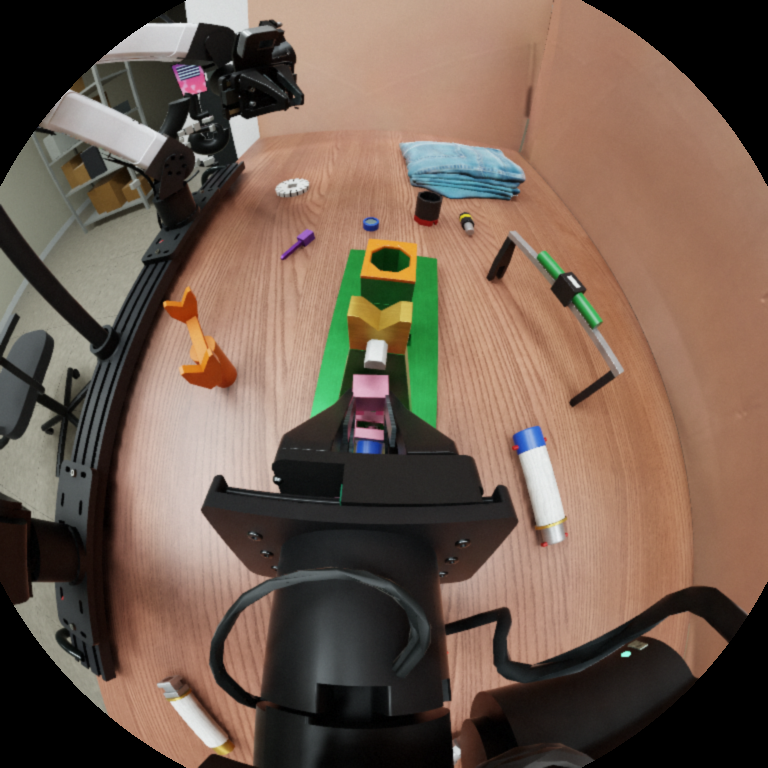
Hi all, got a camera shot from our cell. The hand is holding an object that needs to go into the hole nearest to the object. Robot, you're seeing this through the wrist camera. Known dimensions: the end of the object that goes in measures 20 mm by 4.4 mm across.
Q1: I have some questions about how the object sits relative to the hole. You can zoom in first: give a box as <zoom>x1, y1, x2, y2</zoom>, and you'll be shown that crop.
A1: <zoom>310, 340, 410, 440</zoom>
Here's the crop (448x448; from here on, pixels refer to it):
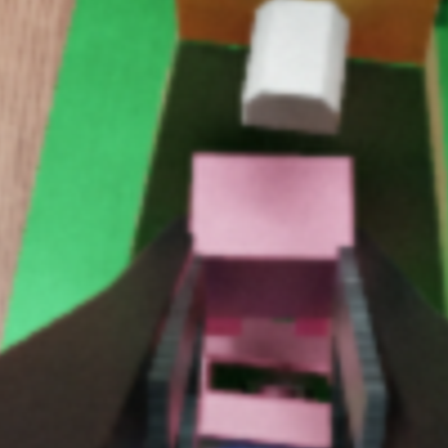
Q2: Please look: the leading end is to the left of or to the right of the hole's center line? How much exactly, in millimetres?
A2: 1.5 mm left
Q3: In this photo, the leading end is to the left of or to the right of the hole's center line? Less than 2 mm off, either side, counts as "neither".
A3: neither
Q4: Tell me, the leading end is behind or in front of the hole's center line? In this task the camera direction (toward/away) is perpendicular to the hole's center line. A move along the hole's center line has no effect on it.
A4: behind
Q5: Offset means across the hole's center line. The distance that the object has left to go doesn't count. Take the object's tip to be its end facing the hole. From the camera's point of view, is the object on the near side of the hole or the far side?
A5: The far side.
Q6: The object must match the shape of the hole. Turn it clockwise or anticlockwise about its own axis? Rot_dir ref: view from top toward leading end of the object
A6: clockwise
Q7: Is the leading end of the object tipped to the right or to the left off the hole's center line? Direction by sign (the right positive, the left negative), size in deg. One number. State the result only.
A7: 0
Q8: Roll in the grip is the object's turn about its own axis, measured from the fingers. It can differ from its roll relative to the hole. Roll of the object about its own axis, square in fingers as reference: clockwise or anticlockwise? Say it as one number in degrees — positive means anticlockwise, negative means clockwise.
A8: 1
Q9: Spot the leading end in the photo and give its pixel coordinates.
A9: (267, 328)
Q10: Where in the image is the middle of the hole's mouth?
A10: (275, 380)
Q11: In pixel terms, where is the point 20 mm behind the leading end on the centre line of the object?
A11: (269, 280)
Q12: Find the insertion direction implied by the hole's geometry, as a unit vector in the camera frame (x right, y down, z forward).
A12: [-0.05, 0.43, 0.90]
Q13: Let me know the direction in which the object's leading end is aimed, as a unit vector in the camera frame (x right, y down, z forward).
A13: [-0.06, 0.43, 0.90]
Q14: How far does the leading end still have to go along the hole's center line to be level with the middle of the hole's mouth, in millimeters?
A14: 5.2 mm
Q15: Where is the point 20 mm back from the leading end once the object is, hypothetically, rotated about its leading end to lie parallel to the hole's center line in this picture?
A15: (268, 280)
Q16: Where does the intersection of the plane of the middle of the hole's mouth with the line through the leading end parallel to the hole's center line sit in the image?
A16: (267, 339)
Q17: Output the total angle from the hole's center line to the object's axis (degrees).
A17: 0
